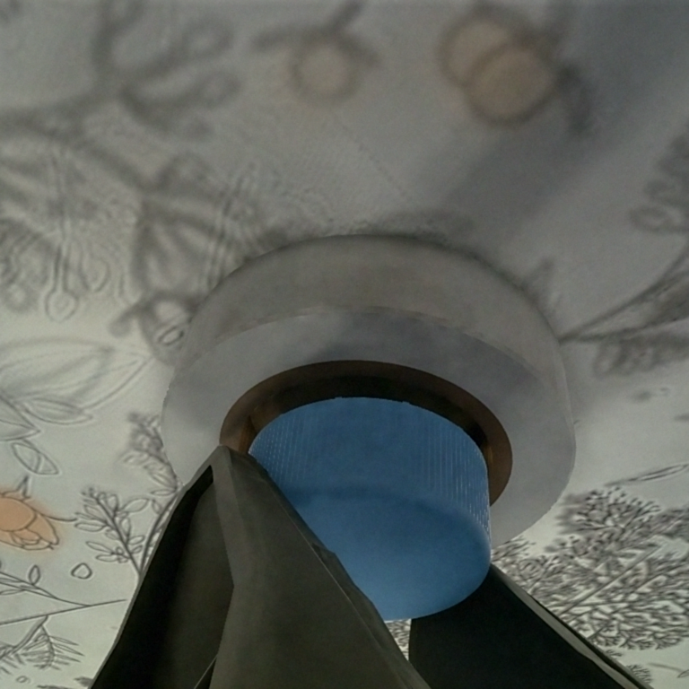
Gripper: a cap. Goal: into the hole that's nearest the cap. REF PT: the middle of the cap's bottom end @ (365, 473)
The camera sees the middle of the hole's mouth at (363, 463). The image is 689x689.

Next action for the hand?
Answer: Shift the cap 2 mm away from the viewer. Then slide it straight in.

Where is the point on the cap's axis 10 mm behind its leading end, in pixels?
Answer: (362, 538)

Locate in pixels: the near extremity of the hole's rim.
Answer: (371, 375)

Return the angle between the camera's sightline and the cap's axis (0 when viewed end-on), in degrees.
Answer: 55

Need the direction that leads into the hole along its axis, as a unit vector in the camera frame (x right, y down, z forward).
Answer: [0.09, -0.69, 0.72]

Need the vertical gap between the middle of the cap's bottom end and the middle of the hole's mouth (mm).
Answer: 3

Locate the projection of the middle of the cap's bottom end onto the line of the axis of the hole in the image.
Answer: (362, 482)

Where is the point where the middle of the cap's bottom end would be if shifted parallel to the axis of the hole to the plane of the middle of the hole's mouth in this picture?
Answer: (367, 454)

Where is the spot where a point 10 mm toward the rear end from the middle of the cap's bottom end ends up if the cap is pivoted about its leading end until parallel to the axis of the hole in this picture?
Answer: (360, 537)
